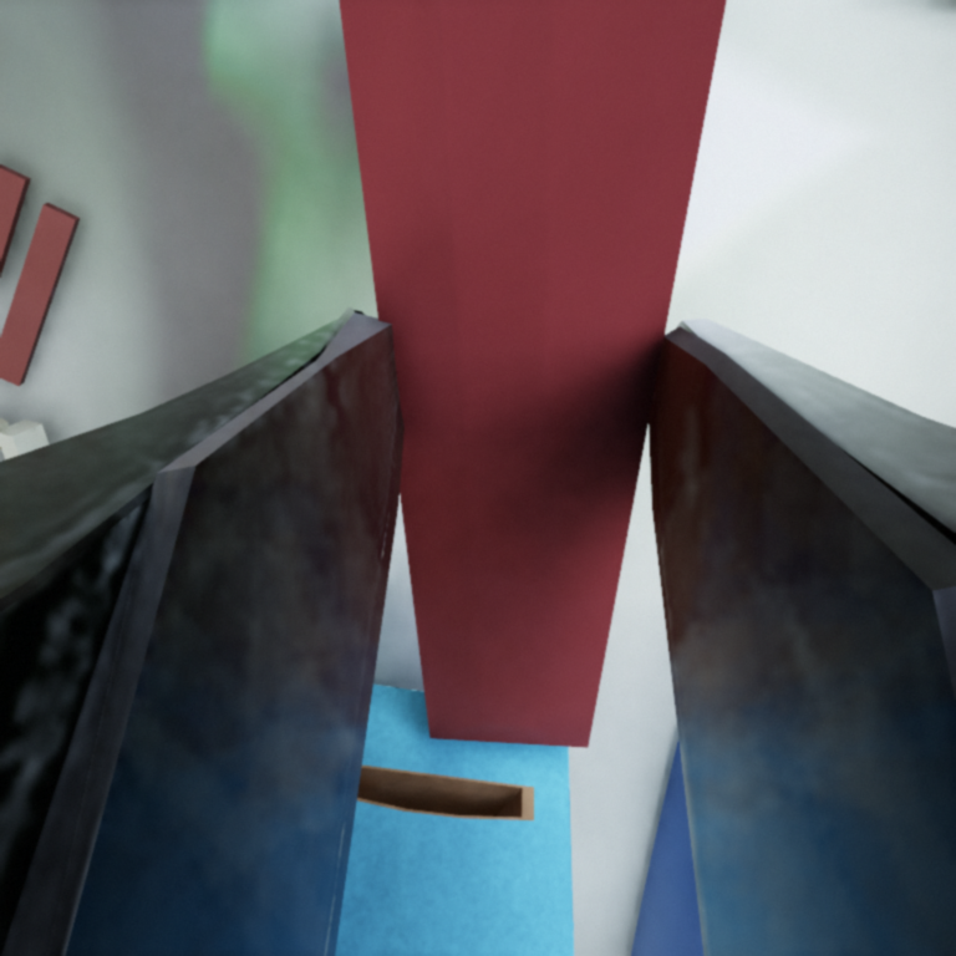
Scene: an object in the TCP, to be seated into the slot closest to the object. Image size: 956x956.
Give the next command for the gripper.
Tilt the object's rear end 15° right and 6° down in the image, pivoting on its leading end. Twist it 2° counterclockwise, as seen from its rear end. Move the object 11 mm left and 10 mm down in the image. Then push it straight in.
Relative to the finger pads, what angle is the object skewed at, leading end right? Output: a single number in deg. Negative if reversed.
0
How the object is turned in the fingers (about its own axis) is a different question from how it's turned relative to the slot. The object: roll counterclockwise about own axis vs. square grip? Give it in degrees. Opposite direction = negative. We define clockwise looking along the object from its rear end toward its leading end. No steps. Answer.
-2
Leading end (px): (509, 733)
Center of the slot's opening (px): (440, 795)
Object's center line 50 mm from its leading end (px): (511, 552)
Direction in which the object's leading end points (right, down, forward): [0.02, 0.70, 0.72]
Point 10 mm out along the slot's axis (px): (453, 775)
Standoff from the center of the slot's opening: 6 mm
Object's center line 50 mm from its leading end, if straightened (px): (615, 591)
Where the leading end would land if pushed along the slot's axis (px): (500, 744)
